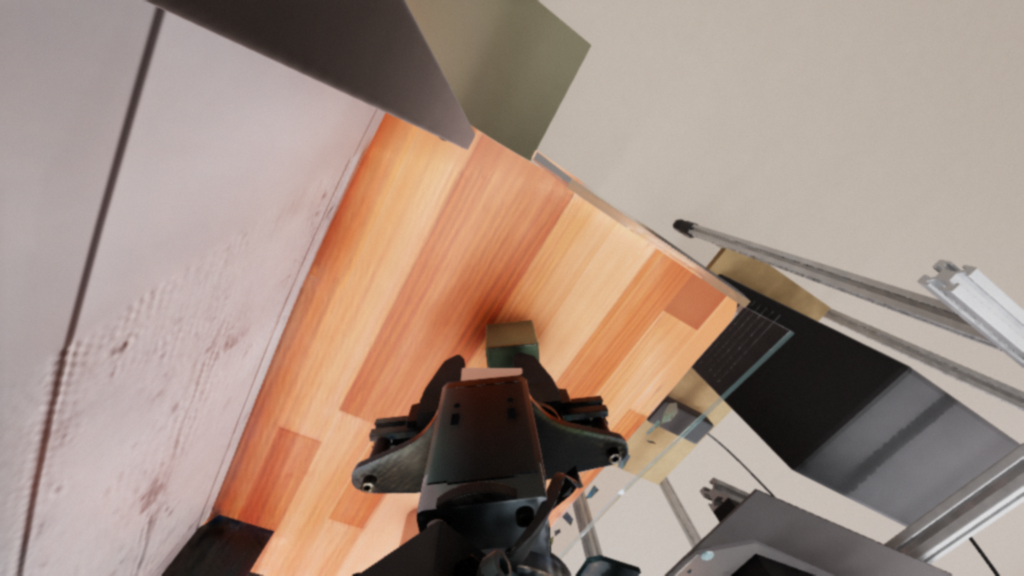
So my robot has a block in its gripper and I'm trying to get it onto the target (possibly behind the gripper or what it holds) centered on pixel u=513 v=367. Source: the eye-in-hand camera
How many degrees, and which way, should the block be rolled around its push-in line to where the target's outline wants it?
8° counterclockwise.
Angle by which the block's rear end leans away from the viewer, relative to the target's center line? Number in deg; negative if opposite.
0
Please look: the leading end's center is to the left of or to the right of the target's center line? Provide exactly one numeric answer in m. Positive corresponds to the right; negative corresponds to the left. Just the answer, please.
-0.0131
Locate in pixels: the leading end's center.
(491, 391)
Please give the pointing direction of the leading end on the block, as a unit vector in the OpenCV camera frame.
[-0.07, -0.37, 0.93]
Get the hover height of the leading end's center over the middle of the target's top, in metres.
0.0196 m
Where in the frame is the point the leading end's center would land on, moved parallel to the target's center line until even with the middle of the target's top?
(490, 368)
